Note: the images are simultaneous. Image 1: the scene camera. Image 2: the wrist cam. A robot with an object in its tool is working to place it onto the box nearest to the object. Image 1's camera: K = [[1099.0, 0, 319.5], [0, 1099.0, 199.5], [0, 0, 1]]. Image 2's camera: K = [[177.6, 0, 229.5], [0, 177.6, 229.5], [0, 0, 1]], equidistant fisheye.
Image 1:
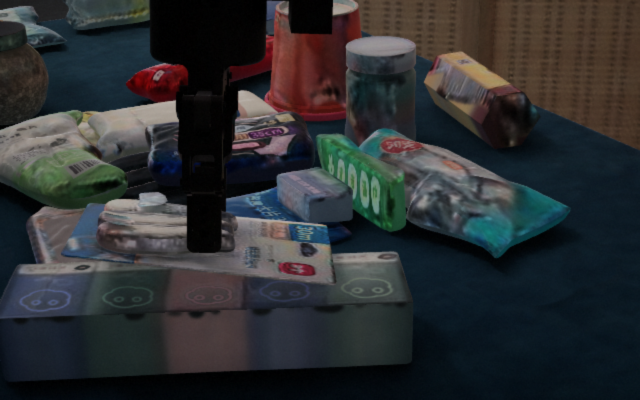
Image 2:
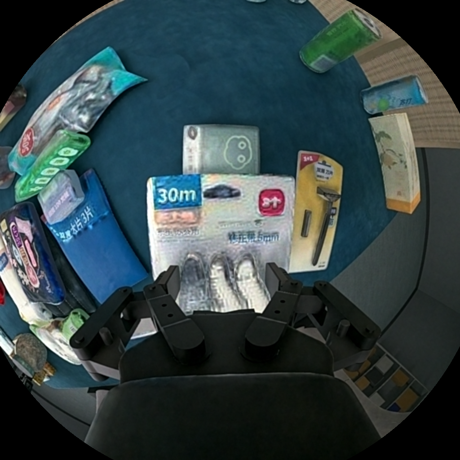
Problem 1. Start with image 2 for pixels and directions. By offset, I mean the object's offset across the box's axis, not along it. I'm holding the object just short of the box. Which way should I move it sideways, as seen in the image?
Right.
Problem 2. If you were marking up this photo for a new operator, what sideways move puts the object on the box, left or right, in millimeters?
Right, 5.1 mm
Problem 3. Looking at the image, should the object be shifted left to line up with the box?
No
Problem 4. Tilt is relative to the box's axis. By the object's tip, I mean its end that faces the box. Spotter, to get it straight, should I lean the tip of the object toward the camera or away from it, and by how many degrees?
Toward the camera, 11°
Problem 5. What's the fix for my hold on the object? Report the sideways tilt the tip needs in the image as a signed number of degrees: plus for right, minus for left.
-6°
